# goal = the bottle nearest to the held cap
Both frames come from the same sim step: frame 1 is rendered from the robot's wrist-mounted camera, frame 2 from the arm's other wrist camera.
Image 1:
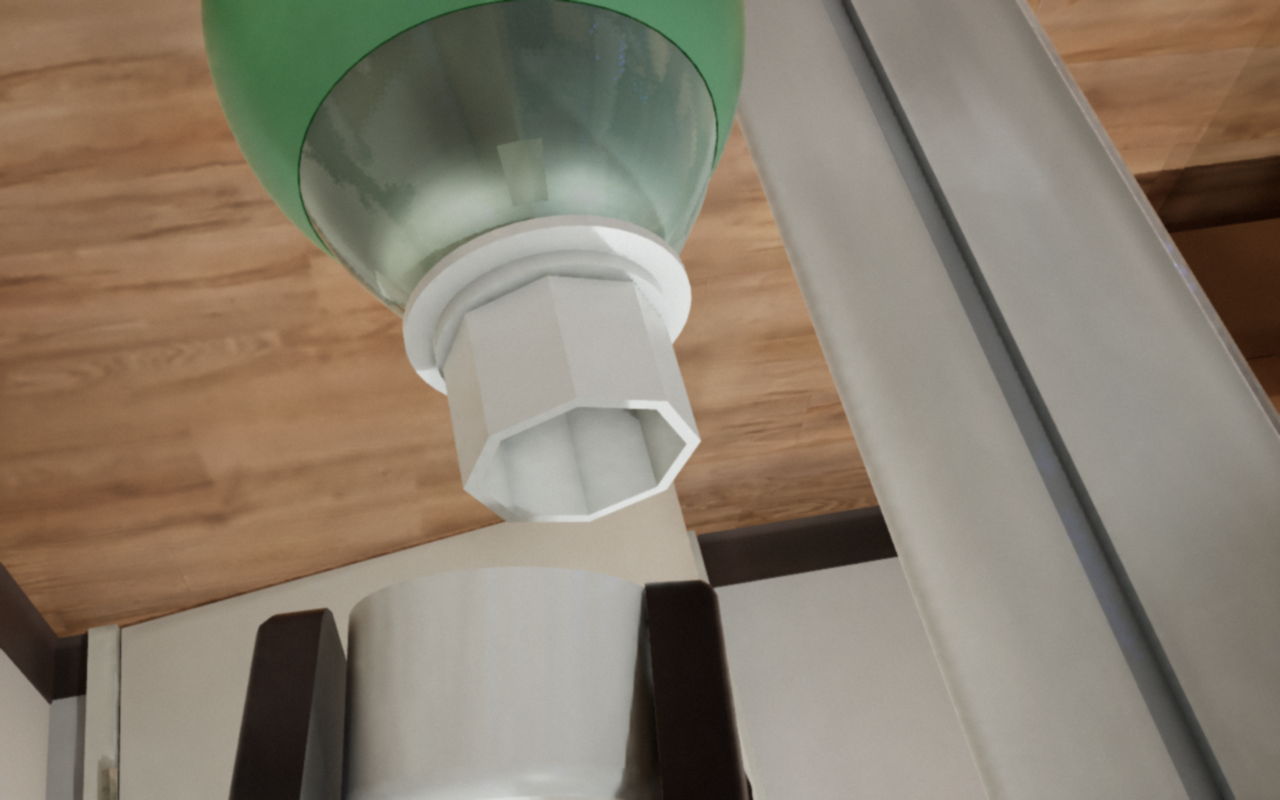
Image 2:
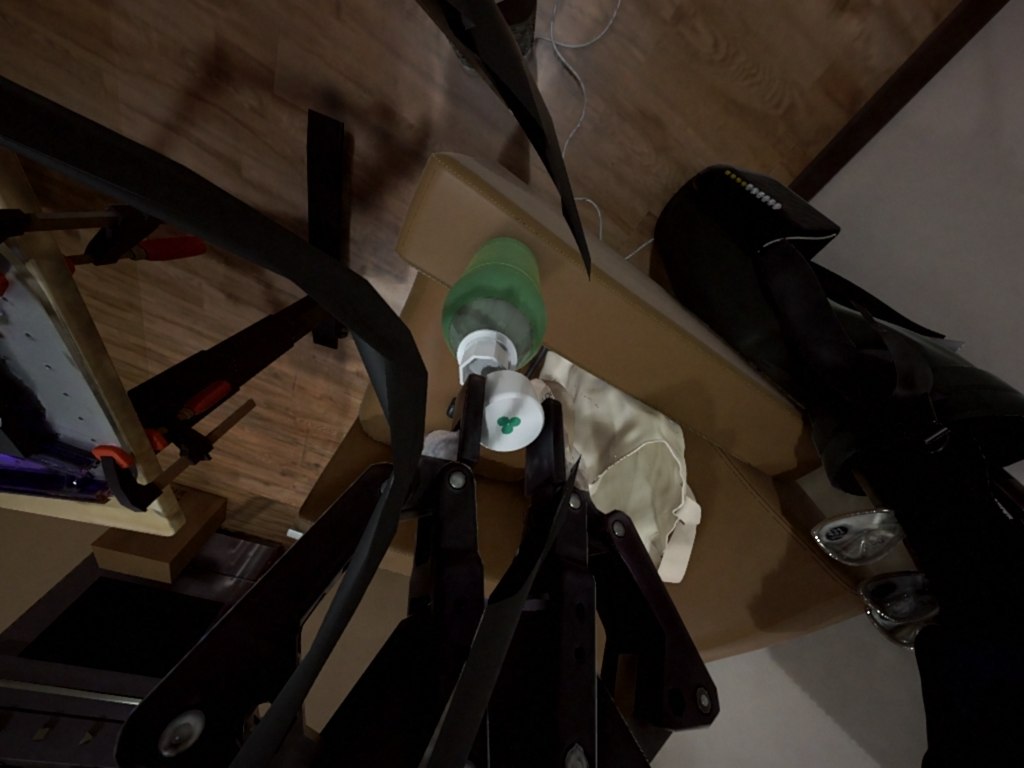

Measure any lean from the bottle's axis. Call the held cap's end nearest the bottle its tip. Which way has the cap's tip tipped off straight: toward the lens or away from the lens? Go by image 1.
Toward the lens, by 7°.

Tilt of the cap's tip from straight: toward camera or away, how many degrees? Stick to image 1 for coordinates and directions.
Toward, 7°

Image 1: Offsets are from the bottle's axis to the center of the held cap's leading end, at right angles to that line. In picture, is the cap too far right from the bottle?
No

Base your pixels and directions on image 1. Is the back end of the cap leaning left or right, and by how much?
Left, 9°

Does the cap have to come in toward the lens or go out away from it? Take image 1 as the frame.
in

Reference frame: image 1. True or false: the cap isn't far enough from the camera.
False
